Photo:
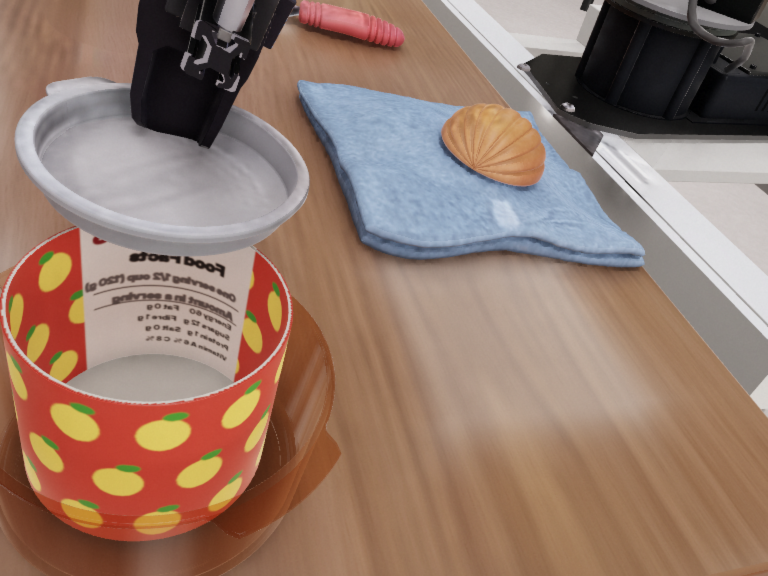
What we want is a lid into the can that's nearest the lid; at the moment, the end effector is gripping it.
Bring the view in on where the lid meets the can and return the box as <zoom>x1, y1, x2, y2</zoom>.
<zoom>0, 110, 440, 550</zoom>
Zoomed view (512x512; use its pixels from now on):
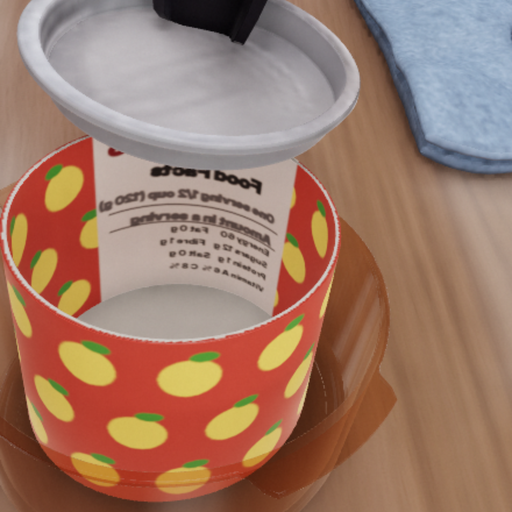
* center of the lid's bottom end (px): [199, 83]
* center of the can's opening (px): [183, 216]
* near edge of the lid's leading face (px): [195, 171]
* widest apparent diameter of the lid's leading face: 295 px
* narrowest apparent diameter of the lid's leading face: 153 px
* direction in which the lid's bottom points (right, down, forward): [-0.30, 0.74, 0.60]
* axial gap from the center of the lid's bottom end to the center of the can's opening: 10.9 mm
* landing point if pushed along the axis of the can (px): [197, 124]
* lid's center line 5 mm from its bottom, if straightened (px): [200, 64]
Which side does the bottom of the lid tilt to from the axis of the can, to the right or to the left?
left
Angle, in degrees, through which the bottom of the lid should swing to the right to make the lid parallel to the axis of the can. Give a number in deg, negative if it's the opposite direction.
3
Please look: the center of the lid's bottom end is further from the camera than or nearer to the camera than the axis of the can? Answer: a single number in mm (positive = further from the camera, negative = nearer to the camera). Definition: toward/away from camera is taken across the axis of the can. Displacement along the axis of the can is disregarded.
30.0
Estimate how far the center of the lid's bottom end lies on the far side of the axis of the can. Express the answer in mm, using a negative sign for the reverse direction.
30.0
